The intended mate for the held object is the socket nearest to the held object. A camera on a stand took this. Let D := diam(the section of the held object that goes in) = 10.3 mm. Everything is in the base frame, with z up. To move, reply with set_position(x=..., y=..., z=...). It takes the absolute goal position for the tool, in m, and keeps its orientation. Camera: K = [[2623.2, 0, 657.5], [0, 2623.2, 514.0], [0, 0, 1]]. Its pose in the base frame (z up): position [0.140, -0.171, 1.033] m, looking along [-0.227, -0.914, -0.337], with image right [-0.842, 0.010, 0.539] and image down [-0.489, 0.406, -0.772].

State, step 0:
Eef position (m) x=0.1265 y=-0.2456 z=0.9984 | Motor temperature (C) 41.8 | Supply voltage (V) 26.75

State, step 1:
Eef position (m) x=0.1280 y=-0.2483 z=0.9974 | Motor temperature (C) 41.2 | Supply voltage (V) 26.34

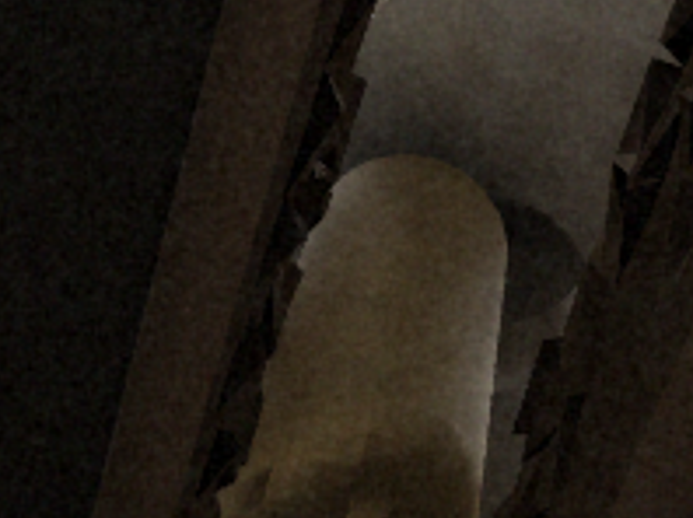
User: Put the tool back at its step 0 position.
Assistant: set_position(x=0.1265, y=-0.2456, z=0.9984)
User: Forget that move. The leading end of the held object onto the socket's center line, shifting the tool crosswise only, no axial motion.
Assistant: set_position(x=0.1227, y=-0.2483, z=0.9965)
